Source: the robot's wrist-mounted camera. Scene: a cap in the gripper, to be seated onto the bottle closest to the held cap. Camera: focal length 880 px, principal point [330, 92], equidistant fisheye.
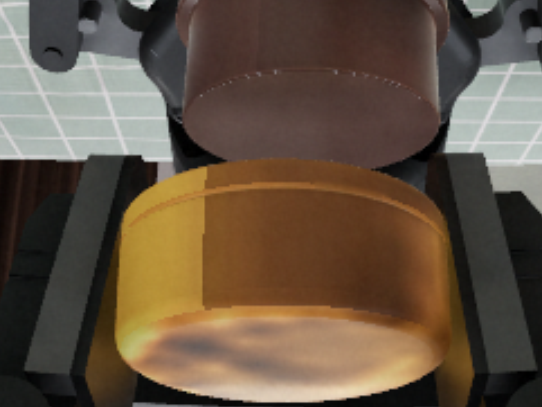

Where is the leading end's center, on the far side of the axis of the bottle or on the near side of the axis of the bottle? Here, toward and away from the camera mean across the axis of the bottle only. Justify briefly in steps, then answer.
Leading end at [283, 237], bottle at [310, 130]
Gap along the axis ≈ 15.7 mm
Pushed straight on, it lands at [285, 121]
Its miss has a component of 9.1 px to the near side
Scale that way ≈ 3.13 px/mm
Offset = 9.1 / 3.13 = 2.9 mm
=> Near side
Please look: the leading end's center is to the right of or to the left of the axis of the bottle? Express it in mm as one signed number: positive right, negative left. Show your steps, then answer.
Leading end at [283, 237], bottle at [310, 130]
Gap along the axis ≈ 15.7 mm
Pushed straight on, it lands at [285, 121]
Its miss has a component of 25.2 px left
Scale that way ≈ 7.59 px/mm
Offset = 25.2 / 7.59 = 3.3 mm
=> -3.3
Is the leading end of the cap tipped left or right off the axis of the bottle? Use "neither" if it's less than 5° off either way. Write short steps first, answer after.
Leading end at [283, 237]
10 mm back along its center line: [283, 313]
If it were straight, that would be at [282, 316]
The difference has a component of 1.2 px right
At about 8.4 px/mm, that's 1.2 / 8.4 = 0.1 mm
Its back end leans asin(0.1 / 10) = 1° that way, so its leading end points left
=> neither
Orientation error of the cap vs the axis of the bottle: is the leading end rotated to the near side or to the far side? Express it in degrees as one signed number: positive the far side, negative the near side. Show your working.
If it were straight, the cap would be seen about 73° from end-on
It's seen about 65° from end-on
Its back end leans 73 - 65 = 8° to the near side, so its leading end points to the far side
=> 8
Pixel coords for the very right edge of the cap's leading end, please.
[442, 235]
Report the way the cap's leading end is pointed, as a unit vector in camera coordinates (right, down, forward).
[-0.02, -0.83, 0.56]
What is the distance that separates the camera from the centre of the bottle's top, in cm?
11.7 cm
